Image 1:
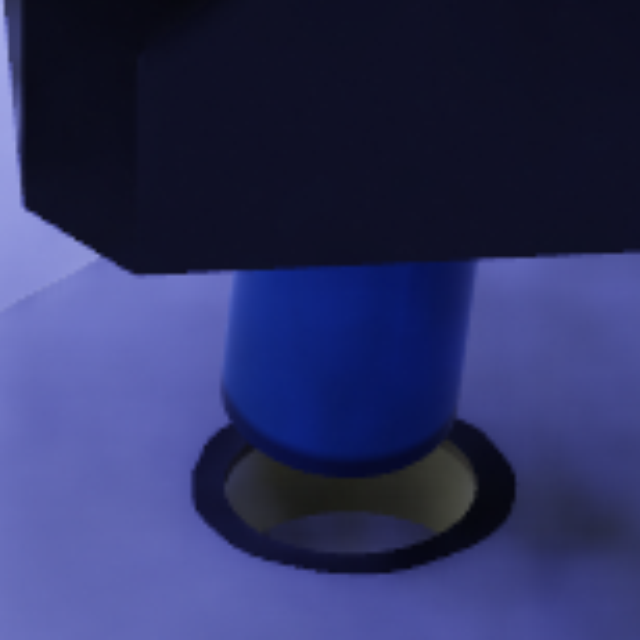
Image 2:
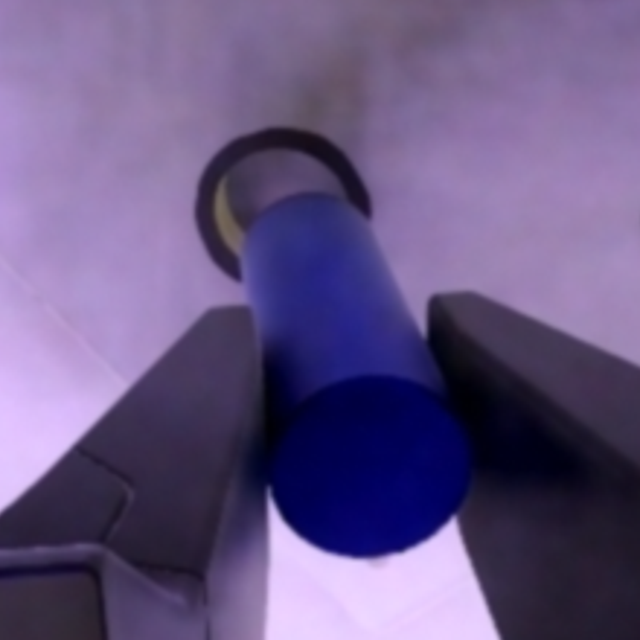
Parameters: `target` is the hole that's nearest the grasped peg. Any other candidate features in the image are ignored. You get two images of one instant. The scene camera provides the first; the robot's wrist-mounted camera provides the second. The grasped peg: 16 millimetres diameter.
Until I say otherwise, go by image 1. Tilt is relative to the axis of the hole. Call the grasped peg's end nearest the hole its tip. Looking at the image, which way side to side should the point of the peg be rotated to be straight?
Right
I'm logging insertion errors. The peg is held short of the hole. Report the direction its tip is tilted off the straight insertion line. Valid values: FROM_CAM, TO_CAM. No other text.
FROM_CAM
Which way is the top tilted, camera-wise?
Toward the camera.
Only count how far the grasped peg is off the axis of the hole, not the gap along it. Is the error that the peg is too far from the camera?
No
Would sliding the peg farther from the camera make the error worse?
No
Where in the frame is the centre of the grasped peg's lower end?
(338, 397)
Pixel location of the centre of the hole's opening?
(350, 483)
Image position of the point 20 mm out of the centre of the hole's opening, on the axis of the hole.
(352, 233)
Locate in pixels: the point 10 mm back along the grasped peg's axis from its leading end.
(352, 291)
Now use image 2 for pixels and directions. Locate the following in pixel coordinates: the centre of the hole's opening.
(281, 214)
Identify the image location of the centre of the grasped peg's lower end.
(309, 256)
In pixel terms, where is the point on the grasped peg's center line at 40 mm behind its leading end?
(354, 414)
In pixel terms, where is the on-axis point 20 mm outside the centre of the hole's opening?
(256, 281)
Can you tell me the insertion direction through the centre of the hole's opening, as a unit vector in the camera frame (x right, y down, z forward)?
[0.17, -0.37, 0.91]
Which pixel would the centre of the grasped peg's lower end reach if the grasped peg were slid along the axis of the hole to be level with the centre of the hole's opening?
(318, 225)
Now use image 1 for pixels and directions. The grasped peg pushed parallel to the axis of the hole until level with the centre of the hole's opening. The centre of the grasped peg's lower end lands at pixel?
(337, 521)
